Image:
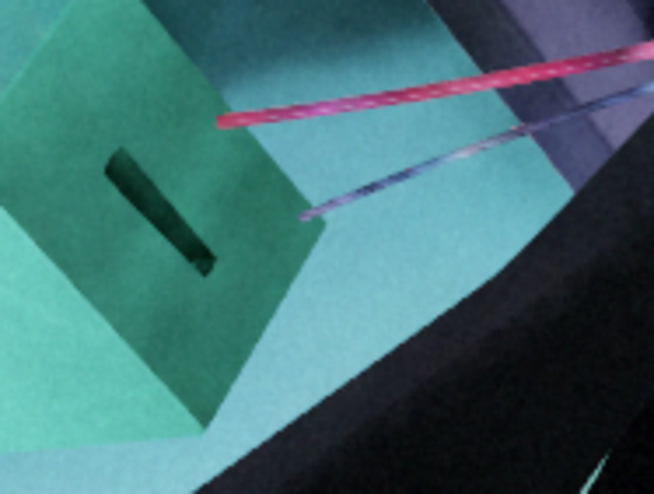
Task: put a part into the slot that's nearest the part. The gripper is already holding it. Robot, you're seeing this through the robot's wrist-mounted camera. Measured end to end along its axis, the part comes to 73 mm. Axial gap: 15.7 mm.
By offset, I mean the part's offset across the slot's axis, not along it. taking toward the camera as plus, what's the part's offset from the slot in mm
+2.2 mm

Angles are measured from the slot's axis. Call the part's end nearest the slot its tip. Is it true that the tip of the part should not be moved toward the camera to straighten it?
Yes

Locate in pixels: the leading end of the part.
(259,169)

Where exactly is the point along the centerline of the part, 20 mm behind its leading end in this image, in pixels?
(441,123)

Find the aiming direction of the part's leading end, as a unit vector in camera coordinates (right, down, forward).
[-0.73, 0.22, 0.65]

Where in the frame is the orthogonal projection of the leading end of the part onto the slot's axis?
(283,191)

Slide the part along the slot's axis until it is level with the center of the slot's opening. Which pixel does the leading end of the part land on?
(138,194)

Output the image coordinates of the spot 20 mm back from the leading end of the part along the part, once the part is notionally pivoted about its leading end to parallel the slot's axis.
(435,134)
